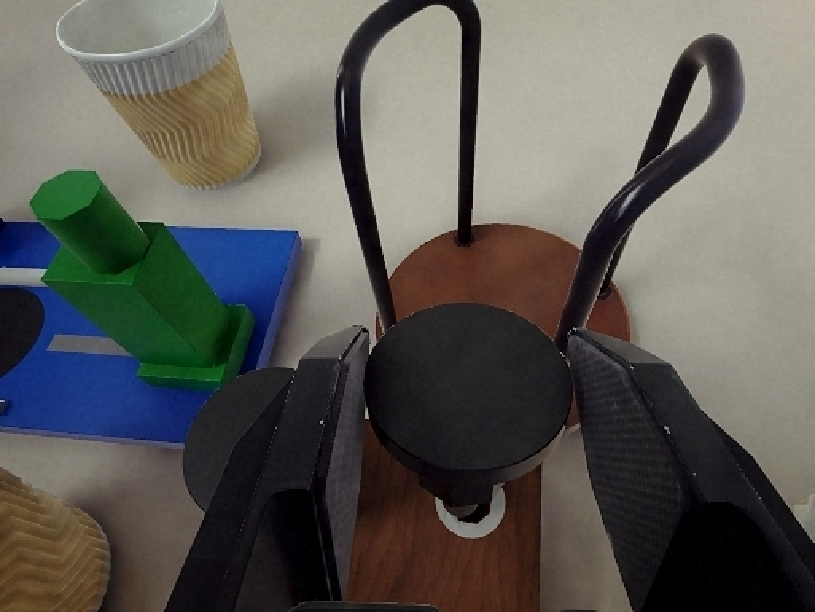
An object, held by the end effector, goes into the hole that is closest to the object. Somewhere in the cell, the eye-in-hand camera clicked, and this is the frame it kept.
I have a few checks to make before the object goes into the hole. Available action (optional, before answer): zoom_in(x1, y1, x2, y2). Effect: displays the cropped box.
zoom_in(390, 400, 550, 560)
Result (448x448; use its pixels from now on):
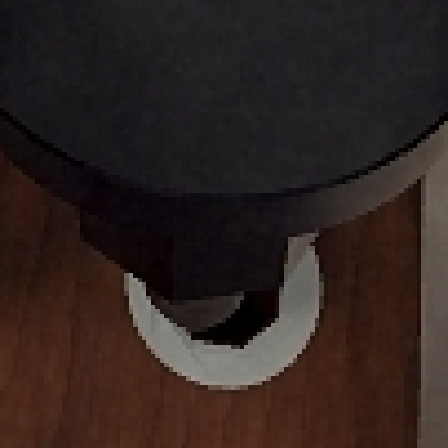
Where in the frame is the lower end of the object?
[193, 293]
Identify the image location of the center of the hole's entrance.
[223, 281]
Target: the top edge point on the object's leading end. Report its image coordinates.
[191, 252]
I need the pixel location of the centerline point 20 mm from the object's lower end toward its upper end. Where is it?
[198, 194]
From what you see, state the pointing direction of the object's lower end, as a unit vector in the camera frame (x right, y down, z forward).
[0.05, 0.71, 0.70]
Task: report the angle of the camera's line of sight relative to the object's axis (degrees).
24 deg
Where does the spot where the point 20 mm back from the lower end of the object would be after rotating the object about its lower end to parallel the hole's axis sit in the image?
[193, 245]
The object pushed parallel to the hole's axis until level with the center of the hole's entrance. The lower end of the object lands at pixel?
[193, 307]
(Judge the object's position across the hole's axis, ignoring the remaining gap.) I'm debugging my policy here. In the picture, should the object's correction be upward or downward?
Upward
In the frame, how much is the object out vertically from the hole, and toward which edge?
2 mm, toward the bottom edge
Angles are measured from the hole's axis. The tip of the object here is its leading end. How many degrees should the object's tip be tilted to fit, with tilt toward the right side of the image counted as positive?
2°
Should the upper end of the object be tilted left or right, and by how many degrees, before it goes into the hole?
Left, 2 degrees
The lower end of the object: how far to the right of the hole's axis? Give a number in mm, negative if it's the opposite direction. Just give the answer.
-3
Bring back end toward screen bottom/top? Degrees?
Toward screen bottom, 13°
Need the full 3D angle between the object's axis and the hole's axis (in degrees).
13 deg
